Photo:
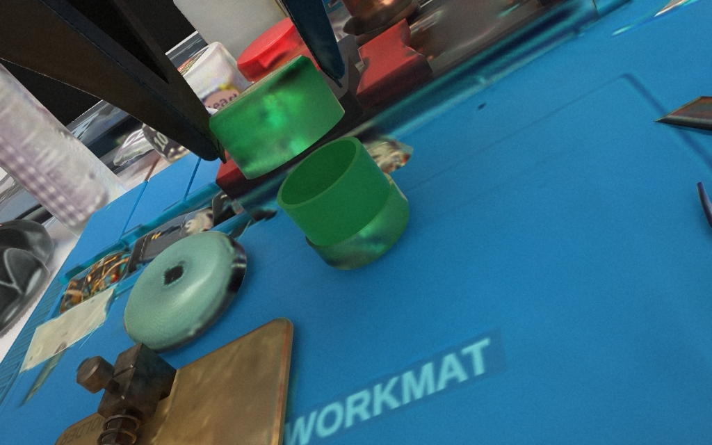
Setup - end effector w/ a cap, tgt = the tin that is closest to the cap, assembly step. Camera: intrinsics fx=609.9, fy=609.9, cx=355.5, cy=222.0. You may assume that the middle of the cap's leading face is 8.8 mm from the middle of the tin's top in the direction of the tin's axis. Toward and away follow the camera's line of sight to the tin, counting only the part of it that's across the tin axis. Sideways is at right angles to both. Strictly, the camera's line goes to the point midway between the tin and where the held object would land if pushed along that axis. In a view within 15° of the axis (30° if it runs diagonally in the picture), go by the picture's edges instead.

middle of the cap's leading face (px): (294, 143)
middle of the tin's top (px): (317, 171)
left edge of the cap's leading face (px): (245, 177)
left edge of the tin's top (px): (277, 204)
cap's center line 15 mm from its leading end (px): (259, 92)
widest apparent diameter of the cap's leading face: 119 px
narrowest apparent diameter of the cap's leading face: 20 px
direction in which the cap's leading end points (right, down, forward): [0.54, 0.78, 0.32]
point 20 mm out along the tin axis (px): (268, 111)
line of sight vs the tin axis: 67.1°
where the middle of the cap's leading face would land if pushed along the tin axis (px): (315, 169)
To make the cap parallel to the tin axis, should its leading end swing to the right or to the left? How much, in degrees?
right, 4.4°
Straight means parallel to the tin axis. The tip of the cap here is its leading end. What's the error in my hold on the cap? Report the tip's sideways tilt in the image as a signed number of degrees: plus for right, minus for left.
-4.4°
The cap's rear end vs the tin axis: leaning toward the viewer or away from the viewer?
away
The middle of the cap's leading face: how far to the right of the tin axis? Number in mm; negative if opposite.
0
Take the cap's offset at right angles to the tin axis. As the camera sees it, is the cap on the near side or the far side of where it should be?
the far side
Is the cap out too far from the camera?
Yes
